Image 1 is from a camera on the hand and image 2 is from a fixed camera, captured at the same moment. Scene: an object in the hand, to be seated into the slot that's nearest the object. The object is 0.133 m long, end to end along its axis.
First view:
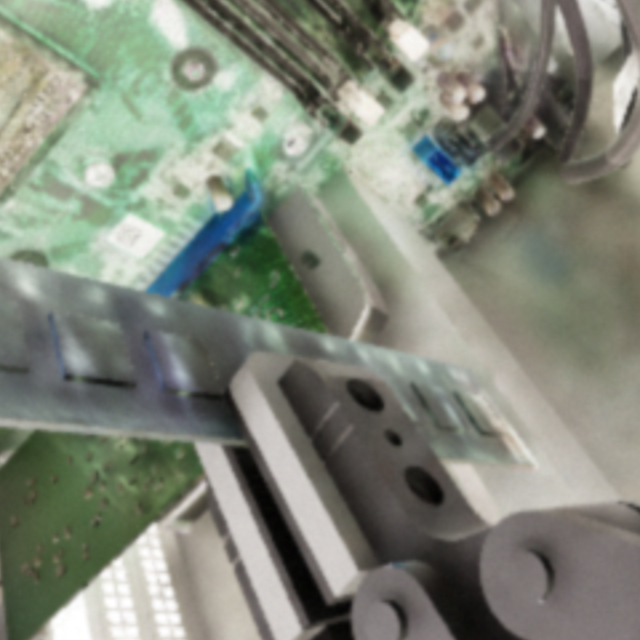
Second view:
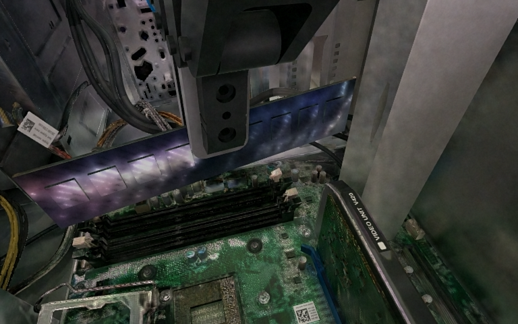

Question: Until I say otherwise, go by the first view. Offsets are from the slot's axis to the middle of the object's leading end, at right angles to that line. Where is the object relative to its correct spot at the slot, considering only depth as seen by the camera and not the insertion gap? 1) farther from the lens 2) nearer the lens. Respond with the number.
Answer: 2
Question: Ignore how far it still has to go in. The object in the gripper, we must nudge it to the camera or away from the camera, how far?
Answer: Away from the camera, 4.3 mm.
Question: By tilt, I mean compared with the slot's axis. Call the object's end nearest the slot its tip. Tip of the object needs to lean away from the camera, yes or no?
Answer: Yes
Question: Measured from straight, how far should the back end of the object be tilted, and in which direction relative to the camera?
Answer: 4.9°, toward the camera
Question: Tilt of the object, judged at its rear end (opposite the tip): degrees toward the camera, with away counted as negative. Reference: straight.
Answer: -4.9°
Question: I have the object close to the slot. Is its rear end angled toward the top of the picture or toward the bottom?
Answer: Bottom
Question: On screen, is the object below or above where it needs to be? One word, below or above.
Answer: above
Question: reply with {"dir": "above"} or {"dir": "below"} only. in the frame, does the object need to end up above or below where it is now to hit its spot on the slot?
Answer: {"dir": "below"}
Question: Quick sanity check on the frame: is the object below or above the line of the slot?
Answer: Above
